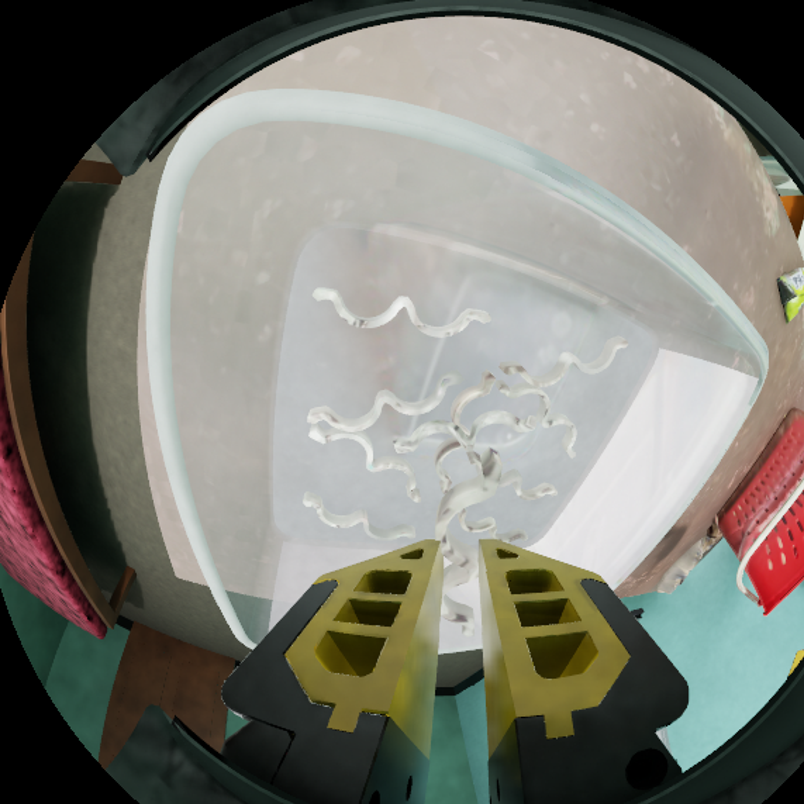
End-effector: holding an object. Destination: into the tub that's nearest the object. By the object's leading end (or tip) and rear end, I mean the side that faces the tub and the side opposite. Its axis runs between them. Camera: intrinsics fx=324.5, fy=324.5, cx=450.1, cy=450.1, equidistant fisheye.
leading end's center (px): (459, 555)
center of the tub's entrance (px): (510, 542)
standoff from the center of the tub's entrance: 9.3 mm
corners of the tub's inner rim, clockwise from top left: (191, 121), (770, 365), (575, 625), (253, 646)
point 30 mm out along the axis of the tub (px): (539, 609)
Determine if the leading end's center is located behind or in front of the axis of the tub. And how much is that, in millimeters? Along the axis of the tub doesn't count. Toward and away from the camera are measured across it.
in front, 17.8 mm
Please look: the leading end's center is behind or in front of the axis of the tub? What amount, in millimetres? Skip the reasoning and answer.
in front, 17.8 mm
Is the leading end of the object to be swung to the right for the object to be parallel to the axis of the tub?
no
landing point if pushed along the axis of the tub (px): (453, 533)
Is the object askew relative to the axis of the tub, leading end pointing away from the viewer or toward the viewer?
away
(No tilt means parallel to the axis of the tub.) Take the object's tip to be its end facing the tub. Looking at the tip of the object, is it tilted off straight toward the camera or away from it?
Away
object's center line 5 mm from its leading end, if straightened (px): (463, 567)
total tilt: 17°
